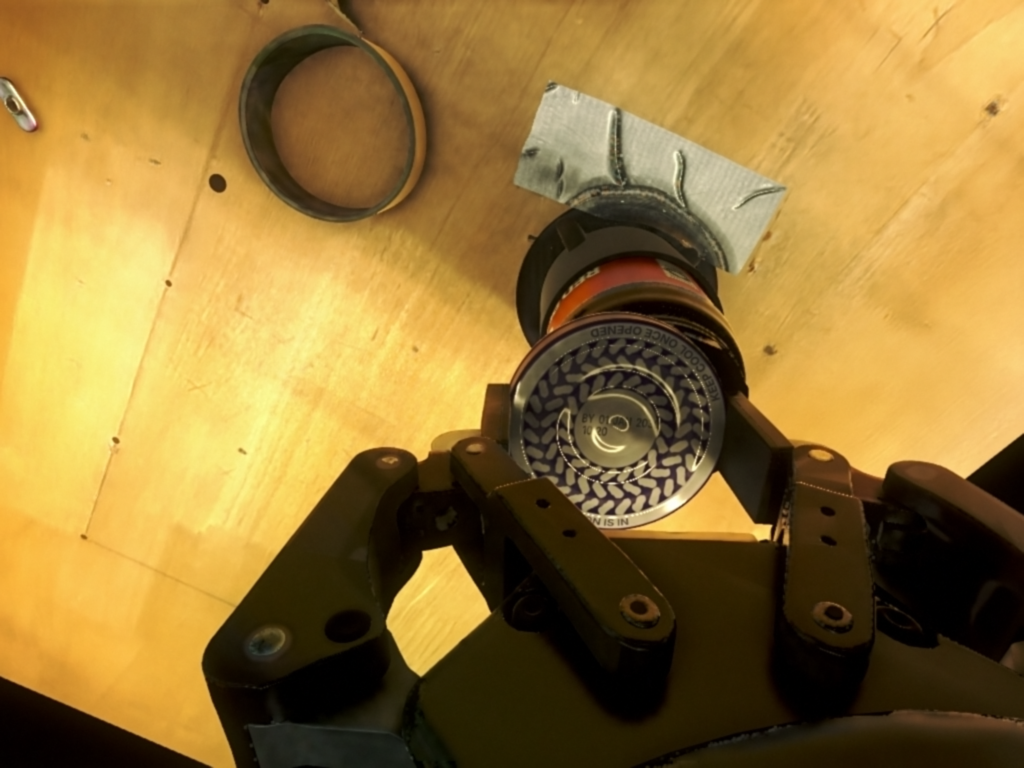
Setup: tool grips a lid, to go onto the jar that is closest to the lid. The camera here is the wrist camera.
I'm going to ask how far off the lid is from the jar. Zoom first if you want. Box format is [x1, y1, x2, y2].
[390, 120, 920, 650]
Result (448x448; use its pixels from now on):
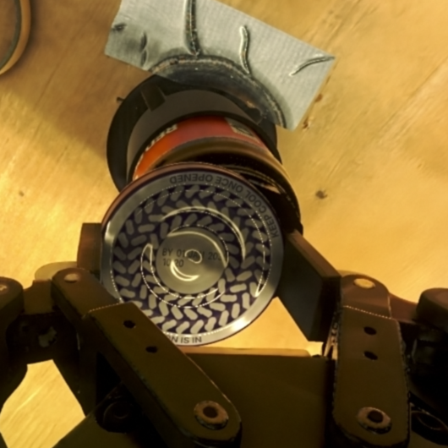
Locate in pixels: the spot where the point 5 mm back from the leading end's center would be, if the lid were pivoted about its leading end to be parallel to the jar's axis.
(187, 260)
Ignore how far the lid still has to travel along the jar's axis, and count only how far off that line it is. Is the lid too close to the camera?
Yes.
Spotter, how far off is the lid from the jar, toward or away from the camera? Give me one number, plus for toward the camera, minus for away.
+6.8 mm
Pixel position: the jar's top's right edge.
(304, 235)
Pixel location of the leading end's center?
(186, 253)
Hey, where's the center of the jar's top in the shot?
(222, 252)
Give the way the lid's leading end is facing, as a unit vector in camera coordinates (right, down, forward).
[0.00, -0.25, 0.97]
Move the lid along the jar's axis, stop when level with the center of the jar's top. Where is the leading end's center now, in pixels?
(185, 244)
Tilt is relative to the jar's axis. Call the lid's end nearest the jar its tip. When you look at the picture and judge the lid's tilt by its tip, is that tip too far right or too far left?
The tip is too far left.
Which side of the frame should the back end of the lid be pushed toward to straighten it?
Left
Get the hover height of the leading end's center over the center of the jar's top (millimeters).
7.3 mm
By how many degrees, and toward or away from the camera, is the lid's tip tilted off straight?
9 degrees, away from the camera.
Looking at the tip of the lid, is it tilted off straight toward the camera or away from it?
Away
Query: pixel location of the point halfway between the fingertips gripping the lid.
(183, 244)
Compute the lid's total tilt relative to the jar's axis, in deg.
12°
